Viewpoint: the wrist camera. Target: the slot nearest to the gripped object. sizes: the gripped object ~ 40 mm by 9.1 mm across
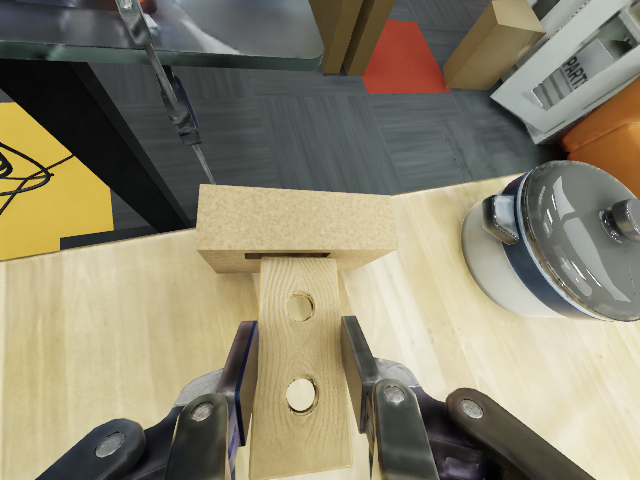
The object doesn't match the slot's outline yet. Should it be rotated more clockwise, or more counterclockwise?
It should be rotated more clockwise.
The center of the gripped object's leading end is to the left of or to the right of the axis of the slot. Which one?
Right
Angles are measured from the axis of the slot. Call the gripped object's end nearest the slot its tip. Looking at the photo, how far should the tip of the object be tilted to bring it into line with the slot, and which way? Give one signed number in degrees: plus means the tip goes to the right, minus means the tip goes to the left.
-2°
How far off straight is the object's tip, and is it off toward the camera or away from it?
9°, away from the camera
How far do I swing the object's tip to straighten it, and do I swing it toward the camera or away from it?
9°, toward the camera
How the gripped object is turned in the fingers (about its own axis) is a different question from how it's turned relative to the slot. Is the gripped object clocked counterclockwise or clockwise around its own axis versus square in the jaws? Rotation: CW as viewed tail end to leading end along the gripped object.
Clockwise
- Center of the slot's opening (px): (288, 256)
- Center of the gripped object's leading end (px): (298, 259)
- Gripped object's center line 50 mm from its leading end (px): (300, 361)
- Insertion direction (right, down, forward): [-0.07, -0.95, 0.29]
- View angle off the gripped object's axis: 69°
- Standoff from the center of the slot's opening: 2.1 mm
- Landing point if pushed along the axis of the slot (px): (298, 255)
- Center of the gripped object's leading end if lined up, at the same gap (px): (288, 259)
